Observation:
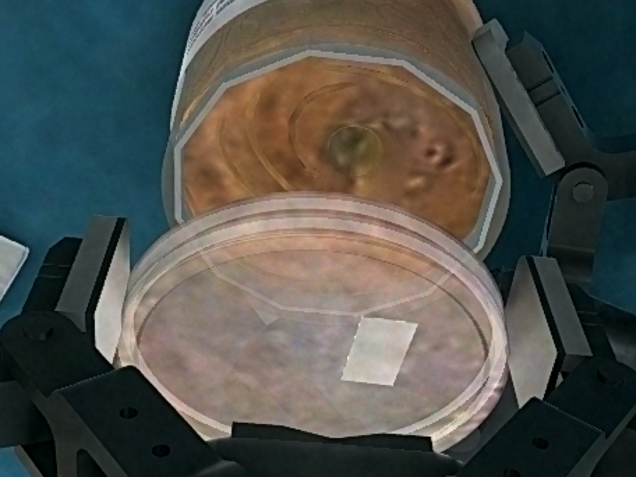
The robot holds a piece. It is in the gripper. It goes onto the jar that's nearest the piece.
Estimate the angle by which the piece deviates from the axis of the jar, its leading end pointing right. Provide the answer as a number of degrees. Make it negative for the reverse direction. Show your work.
Leading end at (313, 336)
10 mm back along its center line: (312, 371)
If it were straight, that would be at (313, 369)
The difference has a component of 0.5 px left
At about 4.53 px/mm, that's 0.5 / 4.53 = 0.1 mm
Its rear end leans asin(0.1 / 10) = 1° that way, so its leading end points right
Final answer: 1

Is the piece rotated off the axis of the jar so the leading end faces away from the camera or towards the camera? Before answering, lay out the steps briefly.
If it were straight, the piece would be seen about 46° from end-on
It's seen about 50° from end-on
Its rear end leans 50 - 46 = 4° away from the camera, so its leading end points towards the camera
Final answer: towards

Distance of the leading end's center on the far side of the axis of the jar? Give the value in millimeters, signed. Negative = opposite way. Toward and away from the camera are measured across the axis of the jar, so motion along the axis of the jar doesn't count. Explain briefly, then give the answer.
Leading end at (313, 336), jar at (336, 199)
Gap along the axis ≈ 31.5 mm
Pushed straight on, it lands at (316, 246)
Its miss has a component of 47.3 px away from the camera
Scale that way ≈ 3.18 px/mm
Offset = 47.3 / 3.18 = 14.9 mm
Final answer: 14.9

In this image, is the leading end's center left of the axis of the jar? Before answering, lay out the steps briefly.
Leading end at (313, 336), jar at (336, 199)
Gap along the axis ≈ 31.5 mm
Pushed straight on, it lands at (316, 246)
Its miss has a component of 19.2 px left
Scale that way ≈ 4.06 px/mm
Offset = 19.2 / 4.06 = 4.7 mm
Final answer: yes

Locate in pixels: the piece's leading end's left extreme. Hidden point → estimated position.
(123, 332)

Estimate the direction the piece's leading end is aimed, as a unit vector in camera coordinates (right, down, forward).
[0.00, -0.76, 0.66]

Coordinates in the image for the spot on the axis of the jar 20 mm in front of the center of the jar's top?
(336, 254)
